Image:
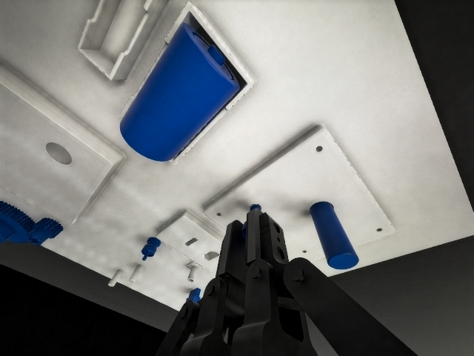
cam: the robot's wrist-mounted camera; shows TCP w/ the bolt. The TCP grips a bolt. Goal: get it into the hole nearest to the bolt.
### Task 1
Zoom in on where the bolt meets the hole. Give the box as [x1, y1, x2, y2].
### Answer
[210, 170, 310, 270]
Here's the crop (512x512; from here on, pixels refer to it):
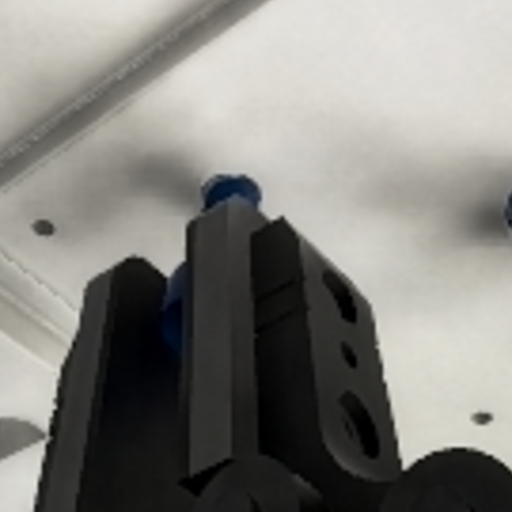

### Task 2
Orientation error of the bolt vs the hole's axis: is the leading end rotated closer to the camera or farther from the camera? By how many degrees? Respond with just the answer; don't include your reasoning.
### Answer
farther, 7 deg

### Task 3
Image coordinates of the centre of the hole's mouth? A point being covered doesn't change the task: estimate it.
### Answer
(231, 195)

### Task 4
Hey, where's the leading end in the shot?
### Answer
(232, 200)

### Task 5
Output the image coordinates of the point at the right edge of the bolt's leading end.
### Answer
(258, 202)

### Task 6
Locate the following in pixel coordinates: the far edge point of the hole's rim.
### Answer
(230, 216)

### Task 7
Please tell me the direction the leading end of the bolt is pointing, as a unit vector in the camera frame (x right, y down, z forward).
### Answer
[0.20, -0.43, 0.88]

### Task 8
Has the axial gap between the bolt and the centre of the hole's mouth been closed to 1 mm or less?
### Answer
yes

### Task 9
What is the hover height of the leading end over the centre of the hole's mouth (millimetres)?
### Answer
1 mm

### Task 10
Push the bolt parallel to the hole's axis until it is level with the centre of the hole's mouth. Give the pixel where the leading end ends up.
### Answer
(232, 196)
